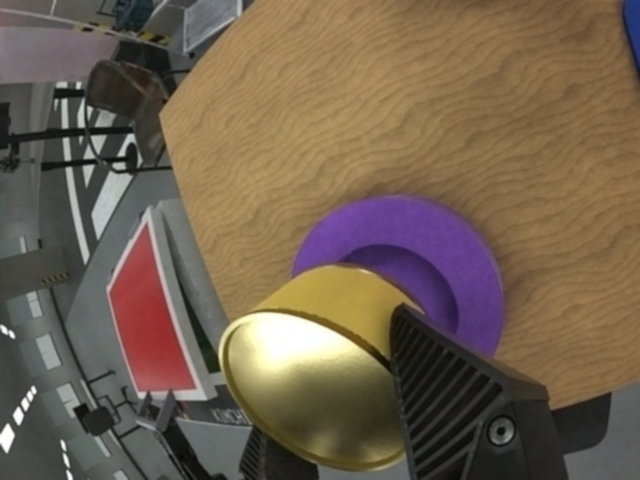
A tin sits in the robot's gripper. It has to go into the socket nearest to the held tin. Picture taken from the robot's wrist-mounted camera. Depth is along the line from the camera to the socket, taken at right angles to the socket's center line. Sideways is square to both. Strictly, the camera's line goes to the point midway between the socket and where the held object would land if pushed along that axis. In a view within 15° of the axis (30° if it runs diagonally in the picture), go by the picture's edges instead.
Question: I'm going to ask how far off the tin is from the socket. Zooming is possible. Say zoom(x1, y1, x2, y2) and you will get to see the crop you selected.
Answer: zoom(230, 170, 500, 440)
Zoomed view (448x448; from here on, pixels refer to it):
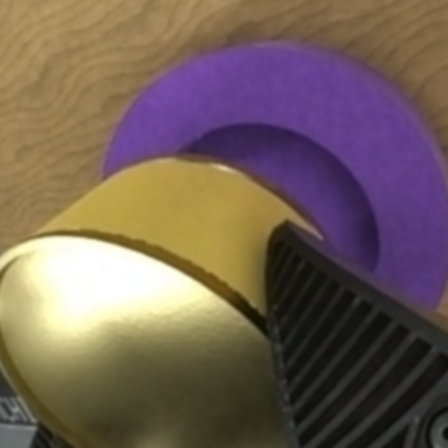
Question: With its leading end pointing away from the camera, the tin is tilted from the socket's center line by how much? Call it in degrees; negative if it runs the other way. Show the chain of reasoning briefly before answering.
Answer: If it were straight, the tin would be seen about 40° from end-on
It's seen about 42° from end-on
Its rear end leans 42 - 40 = 2° away from the camera, so its leading end points towards the camera
=> -2
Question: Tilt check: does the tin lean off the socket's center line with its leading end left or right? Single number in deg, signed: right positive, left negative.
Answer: -6
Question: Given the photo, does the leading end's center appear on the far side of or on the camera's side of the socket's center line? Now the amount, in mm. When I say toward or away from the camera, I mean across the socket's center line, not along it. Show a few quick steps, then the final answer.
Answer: Leading end at (200, 288), socket at (256, 243)
Gap along the axis ≈ 34.5 mm
Pushed straight in, it lands at (248, 235)
Its miss has a component of 1.1 px towards the camera
Scale that way ≈ 2.69 px/mm
Offset = 1.1 / 2.69 = 0.4 mm
=> camera's side, 0.4 mm
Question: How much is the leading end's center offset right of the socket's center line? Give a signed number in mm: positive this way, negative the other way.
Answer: -3.8
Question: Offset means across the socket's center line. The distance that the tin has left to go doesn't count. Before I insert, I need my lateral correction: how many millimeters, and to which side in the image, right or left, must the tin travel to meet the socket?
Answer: 3.8 mm, right
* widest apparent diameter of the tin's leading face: 282 px
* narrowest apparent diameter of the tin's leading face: 216 px
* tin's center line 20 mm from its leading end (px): (167, 336)
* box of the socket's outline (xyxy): [151, 123, 378, 343]
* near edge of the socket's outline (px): (331, 152)
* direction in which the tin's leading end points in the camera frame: [0.45, -0.29, 0.85]
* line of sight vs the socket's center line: 32°
